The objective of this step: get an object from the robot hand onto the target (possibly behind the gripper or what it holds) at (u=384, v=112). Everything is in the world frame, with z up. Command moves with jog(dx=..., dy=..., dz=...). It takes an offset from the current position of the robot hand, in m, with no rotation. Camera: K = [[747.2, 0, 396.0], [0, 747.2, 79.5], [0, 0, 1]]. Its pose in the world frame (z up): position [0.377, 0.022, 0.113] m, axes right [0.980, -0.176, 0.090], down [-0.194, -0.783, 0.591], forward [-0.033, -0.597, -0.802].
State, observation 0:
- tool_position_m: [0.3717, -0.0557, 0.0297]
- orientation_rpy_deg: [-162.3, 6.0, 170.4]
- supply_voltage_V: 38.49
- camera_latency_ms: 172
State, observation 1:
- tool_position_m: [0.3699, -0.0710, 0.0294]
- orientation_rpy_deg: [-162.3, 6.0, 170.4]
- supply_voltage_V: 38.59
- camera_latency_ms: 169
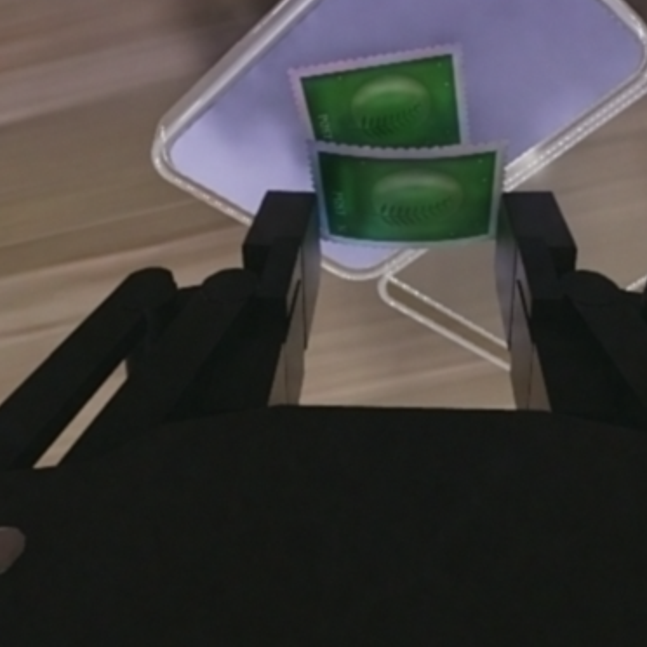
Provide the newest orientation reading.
[-162.3, 6.0, 170.4]
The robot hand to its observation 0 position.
jog(dx=0.0018, dy=0.0153, dz=0.0003)
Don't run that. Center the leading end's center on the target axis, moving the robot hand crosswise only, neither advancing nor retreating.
jog(dx=-0.0022, dy=0.0003, dz=0.0000)
